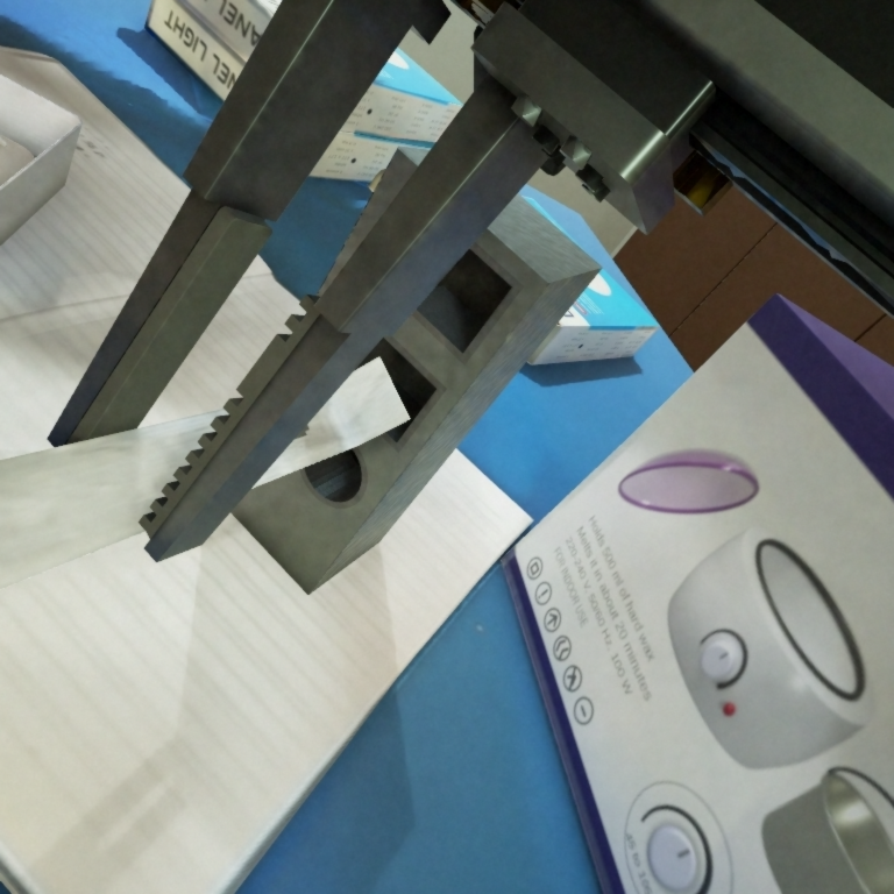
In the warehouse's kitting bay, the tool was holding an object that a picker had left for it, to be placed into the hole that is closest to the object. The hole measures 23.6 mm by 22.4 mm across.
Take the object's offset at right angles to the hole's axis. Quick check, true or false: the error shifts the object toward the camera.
False

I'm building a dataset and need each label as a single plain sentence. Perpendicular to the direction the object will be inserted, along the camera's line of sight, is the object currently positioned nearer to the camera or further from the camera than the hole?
It is positioned further from the camera.

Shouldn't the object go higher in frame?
Yes

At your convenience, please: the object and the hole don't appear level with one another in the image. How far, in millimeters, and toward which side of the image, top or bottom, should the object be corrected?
Toward the top, 2 mm

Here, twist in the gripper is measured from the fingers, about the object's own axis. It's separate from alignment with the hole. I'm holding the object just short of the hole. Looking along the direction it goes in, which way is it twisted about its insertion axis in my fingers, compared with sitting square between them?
Clockwise

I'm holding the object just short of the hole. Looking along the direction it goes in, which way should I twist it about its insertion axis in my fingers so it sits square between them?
Counterclockwise

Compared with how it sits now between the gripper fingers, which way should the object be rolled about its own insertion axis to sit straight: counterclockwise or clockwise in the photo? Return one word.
counterclockwise

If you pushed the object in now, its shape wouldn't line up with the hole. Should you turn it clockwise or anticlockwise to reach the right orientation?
Turn it anticlockwise.

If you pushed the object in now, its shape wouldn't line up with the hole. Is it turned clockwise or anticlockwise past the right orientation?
It's turned clockwise past it.

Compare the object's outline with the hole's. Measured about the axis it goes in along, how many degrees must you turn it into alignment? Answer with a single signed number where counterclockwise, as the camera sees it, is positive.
+22 degrees

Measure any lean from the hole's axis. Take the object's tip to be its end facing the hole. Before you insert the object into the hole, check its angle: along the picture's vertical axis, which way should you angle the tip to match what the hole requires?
Up

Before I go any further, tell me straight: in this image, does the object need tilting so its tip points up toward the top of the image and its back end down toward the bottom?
Yes

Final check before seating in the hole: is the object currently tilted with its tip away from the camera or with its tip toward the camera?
It is tilted with its tip 7° away from the camera.
